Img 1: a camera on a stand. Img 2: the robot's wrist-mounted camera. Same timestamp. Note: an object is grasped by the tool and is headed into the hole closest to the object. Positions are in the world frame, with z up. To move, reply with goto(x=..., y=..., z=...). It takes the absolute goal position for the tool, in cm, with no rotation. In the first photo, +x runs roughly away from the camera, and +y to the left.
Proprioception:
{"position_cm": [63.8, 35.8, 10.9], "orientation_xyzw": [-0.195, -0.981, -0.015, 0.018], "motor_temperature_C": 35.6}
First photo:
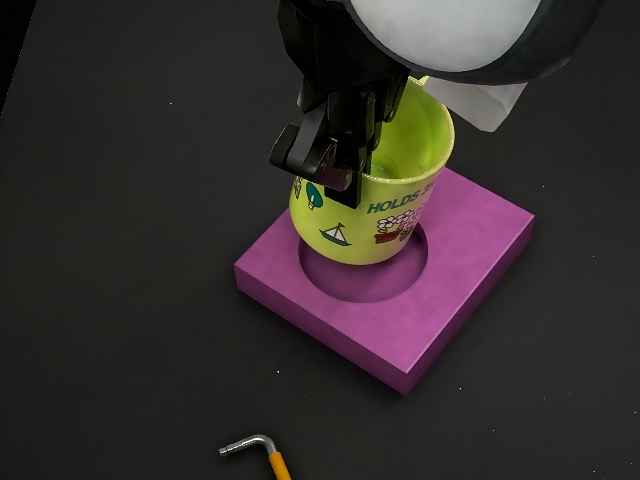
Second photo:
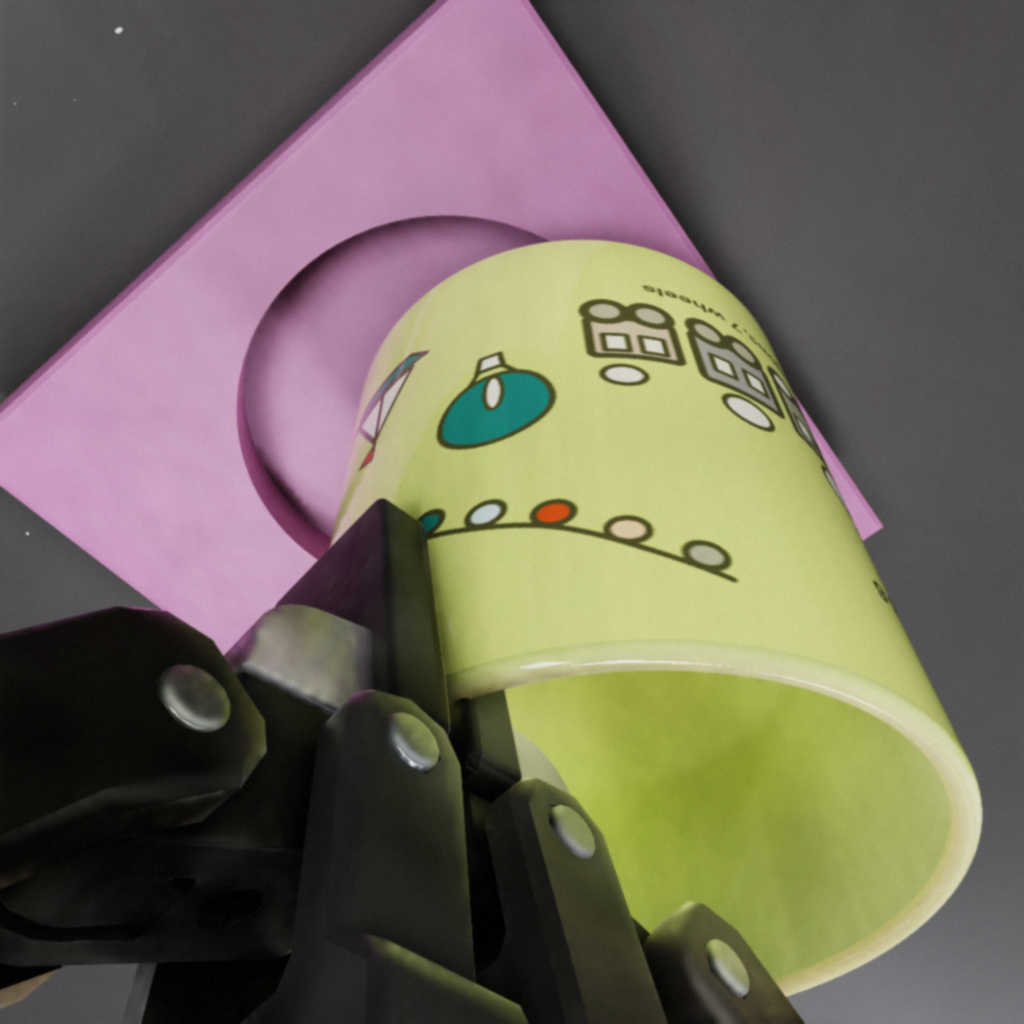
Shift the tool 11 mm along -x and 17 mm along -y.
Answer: goto(x=62.7, y=34.1, z=10.9)
